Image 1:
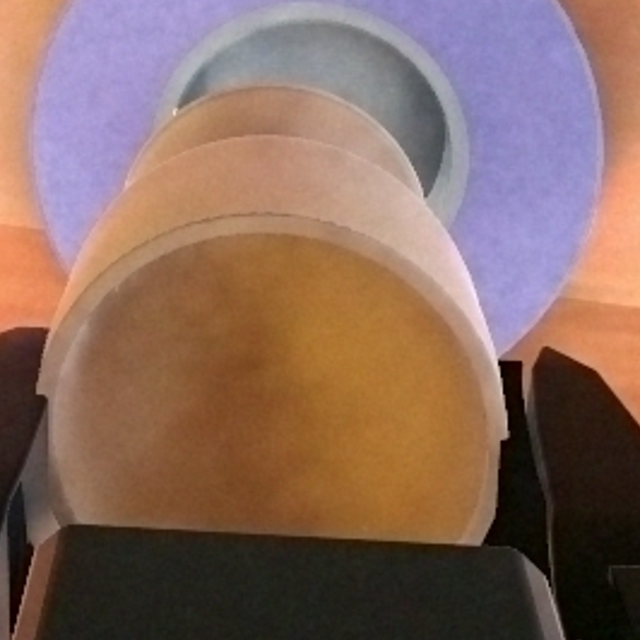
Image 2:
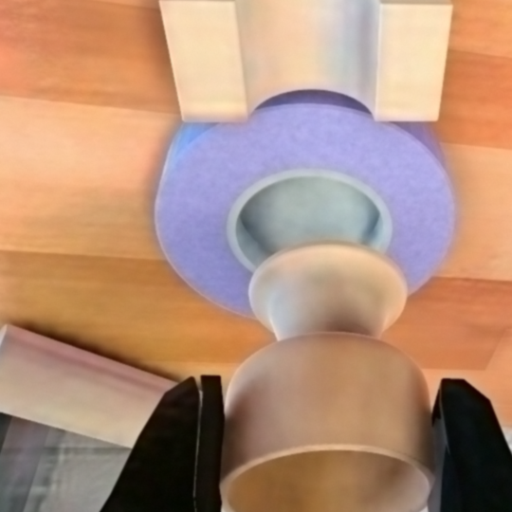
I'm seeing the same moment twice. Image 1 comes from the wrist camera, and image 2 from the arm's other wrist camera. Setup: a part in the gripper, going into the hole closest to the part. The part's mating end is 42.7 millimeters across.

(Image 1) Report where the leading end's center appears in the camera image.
(271,230)

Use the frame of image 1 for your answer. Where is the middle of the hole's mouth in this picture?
(308,155)

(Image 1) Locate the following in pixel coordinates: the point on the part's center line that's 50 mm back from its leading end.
(267,412)

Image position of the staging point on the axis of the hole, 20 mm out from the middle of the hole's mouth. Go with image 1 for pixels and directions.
(306,202)

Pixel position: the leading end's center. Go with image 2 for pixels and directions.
(329,293)

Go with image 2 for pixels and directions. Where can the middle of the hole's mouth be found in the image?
(310,234)

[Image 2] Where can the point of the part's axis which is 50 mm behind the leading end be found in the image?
(329,471)

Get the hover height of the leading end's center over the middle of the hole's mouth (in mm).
26 mm

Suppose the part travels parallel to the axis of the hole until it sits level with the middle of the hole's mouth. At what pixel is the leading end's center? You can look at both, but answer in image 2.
(326,229)

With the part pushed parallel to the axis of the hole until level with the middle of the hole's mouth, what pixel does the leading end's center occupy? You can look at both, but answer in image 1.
(277,166)

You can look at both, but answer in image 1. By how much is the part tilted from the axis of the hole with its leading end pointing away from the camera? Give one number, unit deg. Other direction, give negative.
1

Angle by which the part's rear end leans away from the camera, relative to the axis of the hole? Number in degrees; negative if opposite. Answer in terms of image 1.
-1

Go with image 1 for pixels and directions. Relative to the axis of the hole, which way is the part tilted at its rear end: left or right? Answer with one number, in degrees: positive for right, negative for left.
1

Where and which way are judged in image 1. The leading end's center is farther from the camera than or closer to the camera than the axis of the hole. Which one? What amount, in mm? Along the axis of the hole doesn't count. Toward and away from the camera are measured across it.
Farther, 2 mm

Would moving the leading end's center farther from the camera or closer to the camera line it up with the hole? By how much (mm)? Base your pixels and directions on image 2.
Farther, 2 mm

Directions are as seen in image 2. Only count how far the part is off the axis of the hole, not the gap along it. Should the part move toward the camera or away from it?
away
